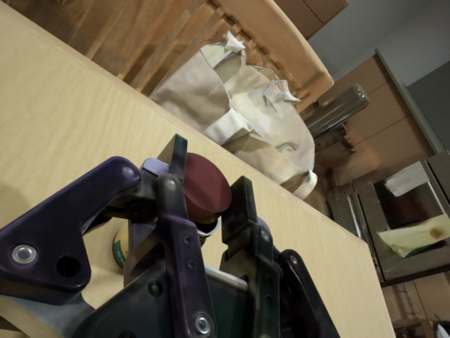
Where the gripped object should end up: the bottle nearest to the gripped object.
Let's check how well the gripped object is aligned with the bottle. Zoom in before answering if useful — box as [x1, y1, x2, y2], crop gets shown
[20, 80, 240, 300]
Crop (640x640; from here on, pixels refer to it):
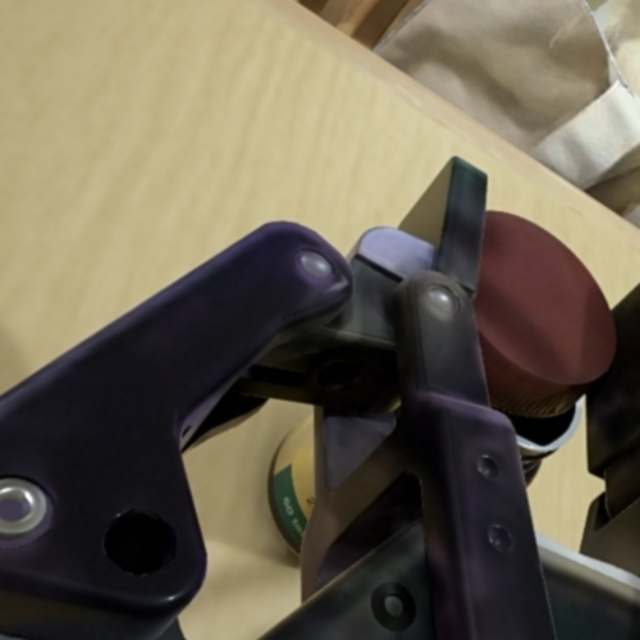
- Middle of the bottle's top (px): (527, 378)
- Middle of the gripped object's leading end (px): (503, 323)
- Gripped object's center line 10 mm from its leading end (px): (534, 295)
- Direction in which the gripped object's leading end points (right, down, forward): [-0.63, 0.58, 0.51]
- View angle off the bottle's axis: 47°
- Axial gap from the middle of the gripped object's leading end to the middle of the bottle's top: 26 mm
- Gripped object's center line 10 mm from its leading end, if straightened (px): (536, 301)
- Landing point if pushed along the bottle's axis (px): (429, 374)
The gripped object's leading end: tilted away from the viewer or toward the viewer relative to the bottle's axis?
Toward
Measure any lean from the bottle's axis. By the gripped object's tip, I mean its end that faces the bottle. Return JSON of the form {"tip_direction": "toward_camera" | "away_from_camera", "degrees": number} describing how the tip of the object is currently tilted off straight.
{"tip_direction": "toward_camera", "degrees": 3}
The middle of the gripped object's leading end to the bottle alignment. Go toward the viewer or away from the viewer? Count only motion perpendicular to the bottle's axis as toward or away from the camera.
Away
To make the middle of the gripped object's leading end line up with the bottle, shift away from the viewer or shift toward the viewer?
Away
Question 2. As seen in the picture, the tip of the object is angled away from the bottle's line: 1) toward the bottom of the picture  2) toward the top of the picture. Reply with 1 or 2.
1
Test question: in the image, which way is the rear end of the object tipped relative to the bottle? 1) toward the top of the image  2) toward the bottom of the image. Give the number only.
1
